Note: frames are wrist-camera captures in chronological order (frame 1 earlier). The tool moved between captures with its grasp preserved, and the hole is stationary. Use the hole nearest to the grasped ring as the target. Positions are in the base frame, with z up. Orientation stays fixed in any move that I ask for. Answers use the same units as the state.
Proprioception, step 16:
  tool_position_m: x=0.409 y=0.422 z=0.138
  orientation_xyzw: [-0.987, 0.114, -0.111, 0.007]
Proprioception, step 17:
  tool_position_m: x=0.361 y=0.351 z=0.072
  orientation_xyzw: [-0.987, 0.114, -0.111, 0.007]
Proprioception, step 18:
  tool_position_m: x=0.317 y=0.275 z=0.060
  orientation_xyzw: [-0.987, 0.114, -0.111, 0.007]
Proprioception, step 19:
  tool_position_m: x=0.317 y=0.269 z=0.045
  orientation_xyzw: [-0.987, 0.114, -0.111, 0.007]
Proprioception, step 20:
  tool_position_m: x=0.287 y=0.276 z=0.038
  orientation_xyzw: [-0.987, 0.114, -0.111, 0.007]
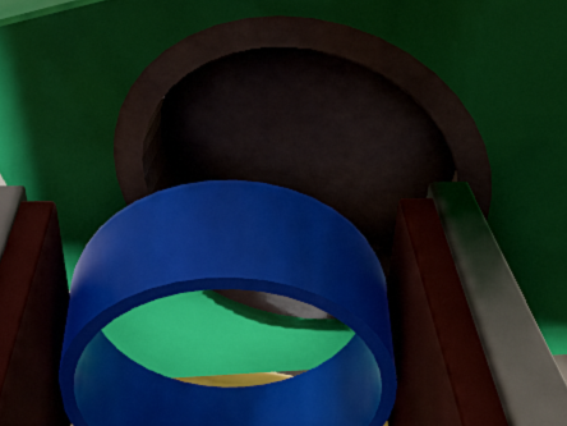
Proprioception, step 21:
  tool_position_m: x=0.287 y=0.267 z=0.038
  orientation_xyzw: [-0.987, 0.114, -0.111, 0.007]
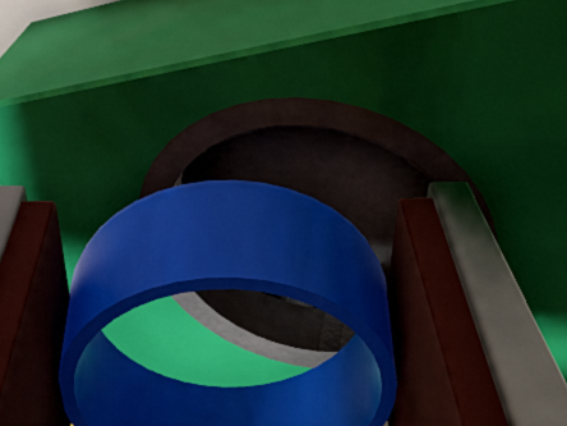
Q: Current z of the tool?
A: 0.038 m
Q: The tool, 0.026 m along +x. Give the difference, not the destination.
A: x=0.026 y=0.000 z=0.000
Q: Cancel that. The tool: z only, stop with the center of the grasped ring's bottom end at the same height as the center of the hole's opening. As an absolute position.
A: x=0.287 y=0.267 z=0.026
